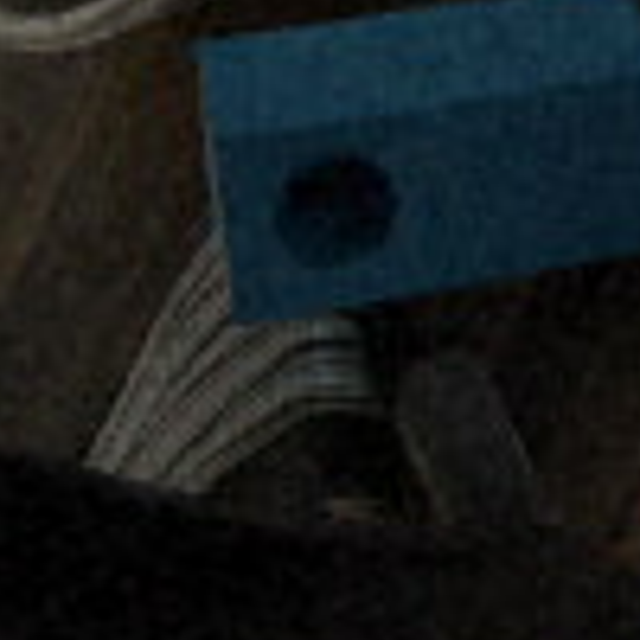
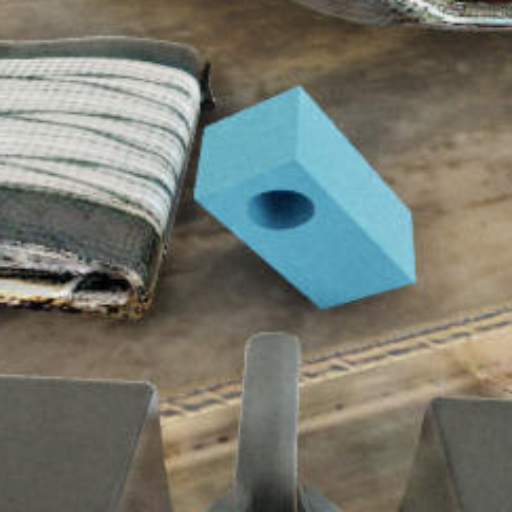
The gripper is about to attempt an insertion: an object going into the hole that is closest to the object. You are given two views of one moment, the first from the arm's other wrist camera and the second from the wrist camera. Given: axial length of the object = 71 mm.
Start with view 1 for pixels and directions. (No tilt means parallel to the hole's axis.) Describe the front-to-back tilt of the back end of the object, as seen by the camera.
Leaning away from the camera

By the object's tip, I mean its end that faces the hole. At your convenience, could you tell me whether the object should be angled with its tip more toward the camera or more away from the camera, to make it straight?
Away

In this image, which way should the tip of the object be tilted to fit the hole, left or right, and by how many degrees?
Right, 6.4 degrees

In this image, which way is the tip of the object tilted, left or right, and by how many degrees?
Left, 6.4 degrees

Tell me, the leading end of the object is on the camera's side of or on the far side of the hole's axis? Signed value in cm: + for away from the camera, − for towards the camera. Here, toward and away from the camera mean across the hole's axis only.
+0.45

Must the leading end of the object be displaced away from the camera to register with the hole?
No

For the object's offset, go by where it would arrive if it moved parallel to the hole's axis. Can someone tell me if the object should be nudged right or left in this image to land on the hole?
It should be nudged left.

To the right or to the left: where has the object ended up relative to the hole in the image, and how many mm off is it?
To the right, 4.9 mm
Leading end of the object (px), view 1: (434, 383)
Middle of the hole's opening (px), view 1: (335, 211)
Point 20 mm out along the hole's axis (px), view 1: (366, 318)
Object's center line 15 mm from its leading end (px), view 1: (485, 487)
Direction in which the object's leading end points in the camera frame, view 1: [-0.39, -0.50, 0.78]
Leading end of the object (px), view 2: (273, 337)
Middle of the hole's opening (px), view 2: (279, 210)
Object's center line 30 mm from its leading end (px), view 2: (264, 492)
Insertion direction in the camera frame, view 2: [0.05, -0.74, 0.68]
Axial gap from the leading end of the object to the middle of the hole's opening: 2.82 cm
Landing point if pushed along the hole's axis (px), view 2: (280, 227)
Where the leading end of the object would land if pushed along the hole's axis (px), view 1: (383, 228)
